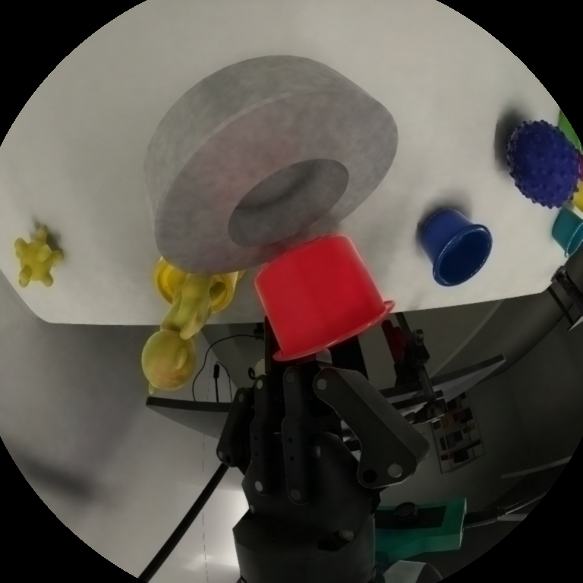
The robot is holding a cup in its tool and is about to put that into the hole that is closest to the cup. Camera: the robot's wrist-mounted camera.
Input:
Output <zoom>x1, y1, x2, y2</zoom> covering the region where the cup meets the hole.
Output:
<zoom>50, 60, 370, 380</zoom>
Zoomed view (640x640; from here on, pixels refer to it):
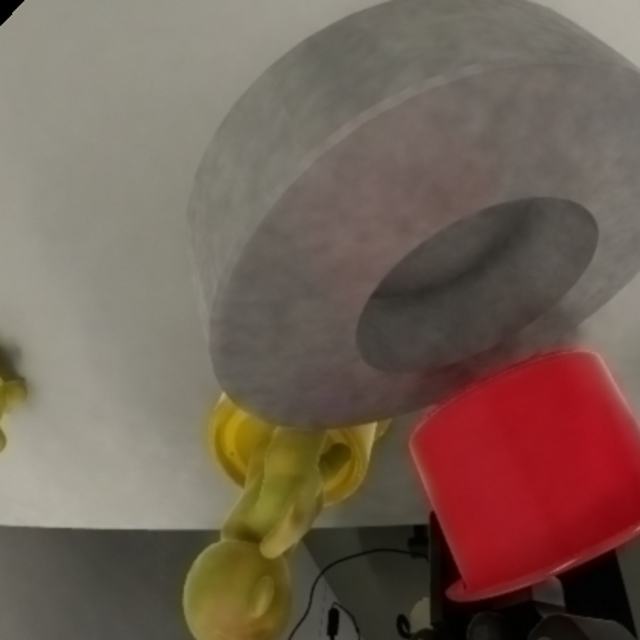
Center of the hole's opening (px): [483, 297]
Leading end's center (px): [503, 397]
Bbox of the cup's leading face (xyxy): [410, 345, 593, 441]
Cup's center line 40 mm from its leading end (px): [565, 532]
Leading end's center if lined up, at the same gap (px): [517, 353]
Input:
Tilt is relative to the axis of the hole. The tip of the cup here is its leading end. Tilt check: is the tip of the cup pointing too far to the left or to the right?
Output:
right
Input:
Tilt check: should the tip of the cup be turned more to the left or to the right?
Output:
left
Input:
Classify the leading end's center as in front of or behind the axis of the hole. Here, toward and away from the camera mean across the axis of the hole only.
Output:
Behind
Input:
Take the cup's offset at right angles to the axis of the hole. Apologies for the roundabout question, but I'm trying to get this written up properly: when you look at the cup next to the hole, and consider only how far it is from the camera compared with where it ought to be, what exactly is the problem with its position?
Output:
It's too far from the camera
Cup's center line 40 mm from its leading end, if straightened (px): [575, 528]
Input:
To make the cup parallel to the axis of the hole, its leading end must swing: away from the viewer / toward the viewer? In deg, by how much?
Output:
Away, 1 degree
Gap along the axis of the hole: 16 mm
